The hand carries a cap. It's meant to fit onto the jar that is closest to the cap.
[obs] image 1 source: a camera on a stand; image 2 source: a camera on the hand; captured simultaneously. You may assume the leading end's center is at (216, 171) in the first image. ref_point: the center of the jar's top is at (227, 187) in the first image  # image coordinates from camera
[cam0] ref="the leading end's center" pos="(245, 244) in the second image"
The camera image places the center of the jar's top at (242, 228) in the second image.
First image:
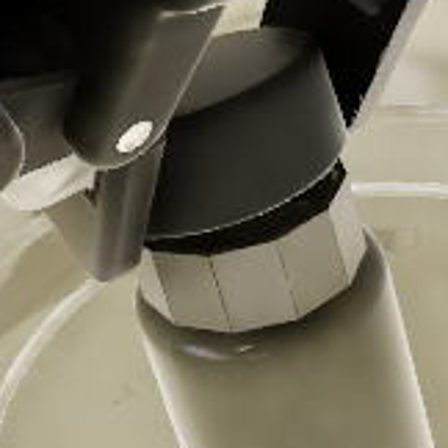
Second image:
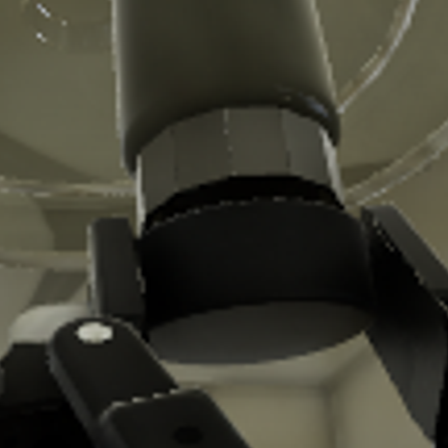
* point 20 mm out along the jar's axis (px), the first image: (194, 75)
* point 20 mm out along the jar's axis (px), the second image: (255, 332)
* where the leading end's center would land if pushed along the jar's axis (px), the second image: (243, 231)
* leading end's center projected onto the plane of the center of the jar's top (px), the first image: (220, 185)
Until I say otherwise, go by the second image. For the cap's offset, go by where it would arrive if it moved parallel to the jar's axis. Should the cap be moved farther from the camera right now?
No
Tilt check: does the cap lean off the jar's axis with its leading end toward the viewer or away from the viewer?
toward
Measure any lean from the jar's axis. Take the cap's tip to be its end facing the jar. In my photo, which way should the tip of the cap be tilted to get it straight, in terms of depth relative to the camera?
Away from the camera
